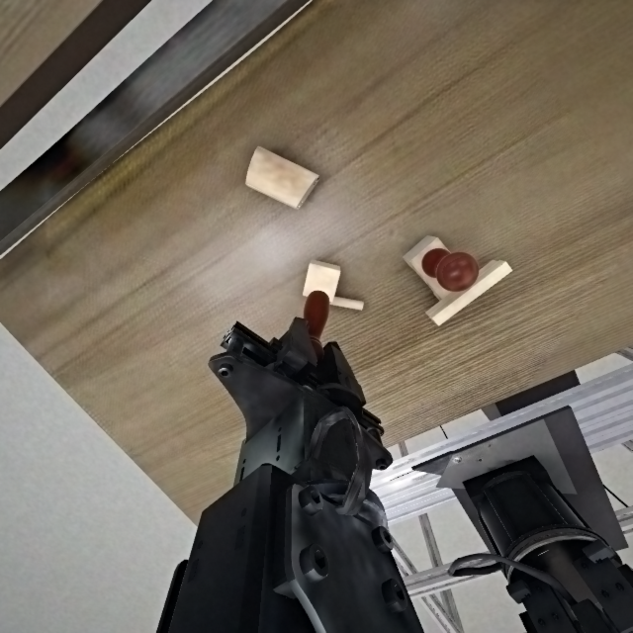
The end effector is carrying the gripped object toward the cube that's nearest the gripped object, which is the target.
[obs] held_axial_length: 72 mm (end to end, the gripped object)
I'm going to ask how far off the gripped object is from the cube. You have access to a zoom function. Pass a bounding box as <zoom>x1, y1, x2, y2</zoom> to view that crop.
<zoom>260, 240, 390, 370</zoom>
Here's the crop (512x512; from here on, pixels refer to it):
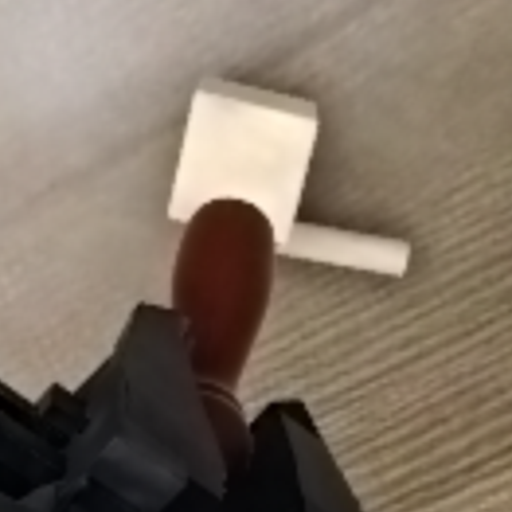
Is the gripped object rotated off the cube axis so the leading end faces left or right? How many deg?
2.4 deg right
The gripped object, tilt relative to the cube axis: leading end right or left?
right
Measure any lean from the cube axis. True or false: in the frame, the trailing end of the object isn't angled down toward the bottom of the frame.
False
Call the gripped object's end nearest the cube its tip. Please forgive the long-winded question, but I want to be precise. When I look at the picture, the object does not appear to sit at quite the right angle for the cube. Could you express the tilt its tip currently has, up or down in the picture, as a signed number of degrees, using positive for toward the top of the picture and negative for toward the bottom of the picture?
+15.2°
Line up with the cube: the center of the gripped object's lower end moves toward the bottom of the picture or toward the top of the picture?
up
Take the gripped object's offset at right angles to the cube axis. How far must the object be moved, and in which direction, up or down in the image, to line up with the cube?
4.3 mm up
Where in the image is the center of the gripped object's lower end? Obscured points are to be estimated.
(230, 233)
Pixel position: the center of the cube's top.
(241, 171)
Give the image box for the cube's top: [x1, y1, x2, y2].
[166, 91, 319, 247]
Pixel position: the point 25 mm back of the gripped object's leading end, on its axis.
(218, 305)
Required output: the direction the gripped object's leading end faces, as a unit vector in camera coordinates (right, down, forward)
[0.10, -0.56, 0.82]
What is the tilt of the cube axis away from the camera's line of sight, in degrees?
12.8
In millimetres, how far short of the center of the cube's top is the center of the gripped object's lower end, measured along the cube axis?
Unclear from nearly end-on: about 18 to 45 mm. A side view would settle it.
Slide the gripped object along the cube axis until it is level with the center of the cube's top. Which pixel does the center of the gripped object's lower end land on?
(238, 189)
